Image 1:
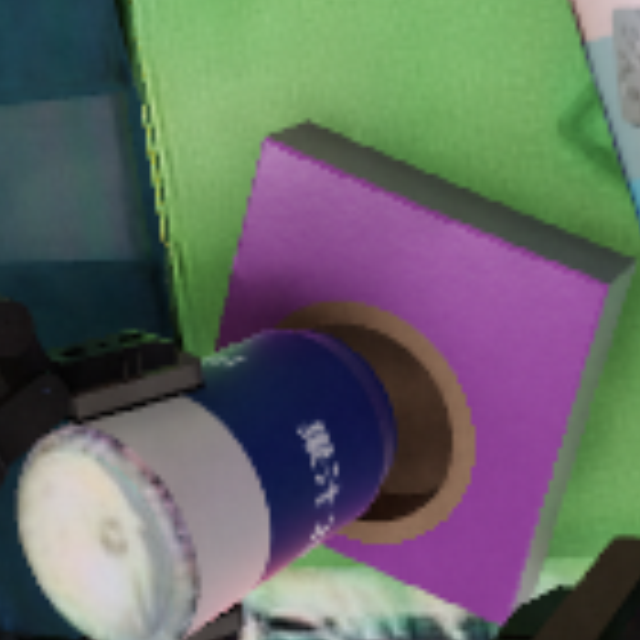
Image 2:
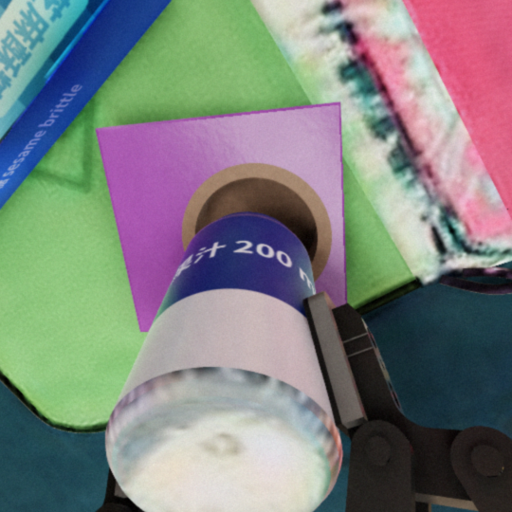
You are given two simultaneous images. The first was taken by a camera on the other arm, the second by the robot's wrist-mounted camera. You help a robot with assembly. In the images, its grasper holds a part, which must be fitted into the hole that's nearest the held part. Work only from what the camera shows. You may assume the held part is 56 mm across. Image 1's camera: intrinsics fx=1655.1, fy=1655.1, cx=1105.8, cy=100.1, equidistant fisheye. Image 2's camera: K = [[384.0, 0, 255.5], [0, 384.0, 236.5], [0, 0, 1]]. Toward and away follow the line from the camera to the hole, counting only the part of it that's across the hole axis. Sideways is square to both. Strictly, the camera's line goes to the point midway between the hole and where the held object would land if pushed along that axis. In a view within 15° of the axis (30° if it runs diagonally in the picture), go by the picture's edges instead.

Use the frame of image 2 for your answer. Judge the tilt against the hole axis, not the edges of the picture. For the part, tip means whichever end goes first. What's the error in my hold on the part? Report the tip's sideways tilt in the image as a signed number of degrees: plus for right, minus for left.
-5°

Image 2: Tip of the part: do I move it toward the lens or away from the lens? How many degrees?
Away from the lens, 6°

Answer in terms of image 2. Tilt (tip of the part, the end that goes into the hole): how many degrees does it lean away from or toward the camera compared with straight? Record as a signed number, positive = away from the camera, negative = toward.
-6°

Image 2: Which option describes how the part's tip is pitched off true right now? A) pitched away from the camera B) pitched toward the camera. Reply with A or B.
B

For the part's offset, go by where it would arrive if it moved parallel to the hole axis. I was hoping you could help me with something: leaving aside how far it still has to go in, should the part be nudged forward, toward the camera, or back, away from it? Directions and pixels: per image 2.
forward

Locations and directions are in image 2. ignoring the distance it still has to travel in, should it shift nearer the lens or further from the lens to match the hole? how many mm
nearer the lens, 8 mm
